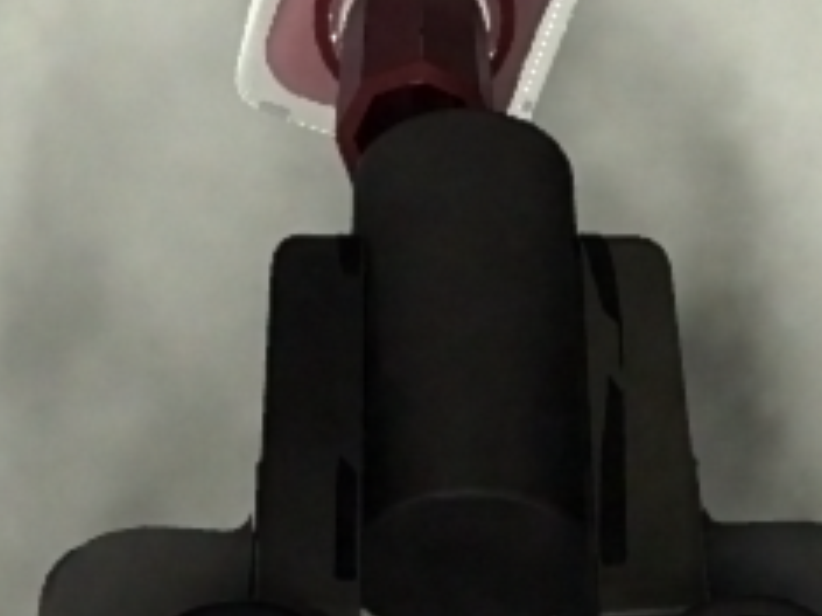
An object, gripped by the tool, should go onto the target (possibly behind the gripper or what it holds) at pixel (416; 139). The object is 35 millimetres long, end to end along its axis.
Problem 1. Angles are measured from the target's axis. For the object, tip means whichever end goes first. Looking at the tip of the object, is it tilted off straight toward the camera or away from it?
Toward
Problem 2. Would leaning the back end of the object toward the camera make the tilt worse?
No
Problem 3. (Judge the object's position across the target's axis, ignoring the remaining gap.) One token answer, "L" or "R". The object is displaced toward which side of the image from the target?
R
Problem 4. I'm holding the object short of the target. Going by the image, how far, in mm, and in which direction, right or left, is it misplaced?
3 mm, right
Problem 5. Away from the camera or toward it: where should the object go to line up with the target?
Toward it
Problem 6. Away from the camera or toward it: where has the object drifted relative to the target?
Away from it
